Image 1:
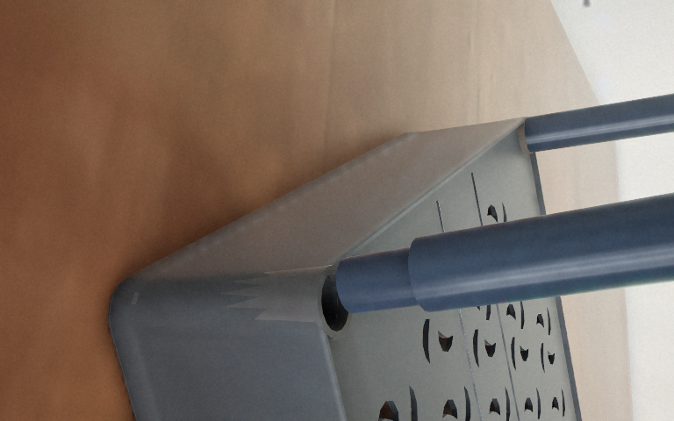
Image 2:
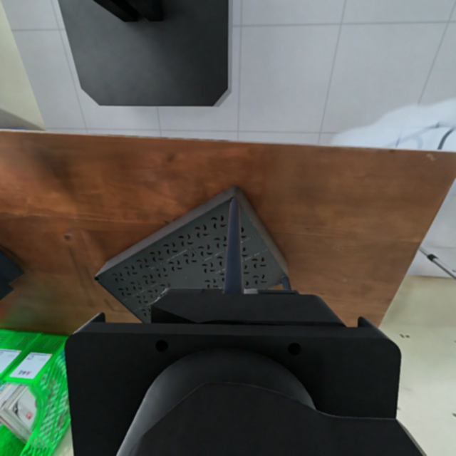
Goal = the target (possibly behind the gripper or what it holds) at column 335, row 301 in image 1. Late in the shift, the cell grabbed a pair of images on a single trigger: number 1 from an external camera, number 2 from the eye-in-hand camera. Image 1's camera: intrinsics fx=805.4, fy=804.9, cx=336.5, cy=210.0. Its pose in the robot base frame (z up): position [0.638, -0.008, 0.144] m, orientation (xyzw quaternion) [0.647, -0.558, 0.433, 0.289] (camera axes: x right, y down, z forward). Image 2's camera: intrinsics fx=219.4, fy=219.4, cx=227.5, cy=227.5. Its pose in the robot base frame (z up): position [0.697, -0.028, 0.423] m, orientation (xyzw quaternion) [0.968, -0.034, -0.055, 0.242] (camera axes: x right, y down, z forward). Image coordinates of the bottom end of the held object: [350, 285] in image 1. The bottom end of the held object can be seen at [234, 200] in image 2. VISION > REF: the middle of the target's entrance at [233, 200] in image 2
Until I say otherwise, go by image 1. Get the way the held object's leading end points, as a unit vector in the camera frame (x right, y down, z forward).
[-0.86, 0.18, 0.48]

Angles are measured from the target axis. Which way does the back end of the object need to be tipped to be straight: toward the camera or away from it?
The back end needs to be tipped away from the camera.

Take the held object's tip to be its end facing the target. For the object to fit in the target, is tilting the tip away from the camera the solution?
No

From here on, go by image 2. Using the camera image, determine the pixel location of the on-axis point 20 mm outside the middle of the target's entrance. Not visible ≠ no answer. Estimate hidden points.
[232, 205]

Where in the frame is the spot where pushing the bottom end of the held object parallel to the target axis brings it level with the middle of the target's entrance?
[235, 199]

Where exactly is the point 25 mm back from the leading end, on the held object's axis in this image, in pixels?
[234, 205]

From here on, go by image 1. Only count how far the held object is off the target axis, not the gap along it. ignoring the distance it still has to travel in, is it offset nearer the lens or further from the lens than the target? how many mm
nearer the lens, 0.8 mm

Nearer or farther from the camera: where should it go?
farther

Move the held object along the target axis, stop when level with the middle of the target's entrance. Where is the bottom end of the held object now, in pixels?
[332, 286]

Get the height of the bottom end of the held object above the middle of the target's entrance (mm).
4.5

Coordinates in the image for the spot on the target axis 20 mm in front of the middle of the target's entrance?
[418, 296]

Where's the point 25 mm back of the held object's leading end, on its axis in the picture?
[455, 269]
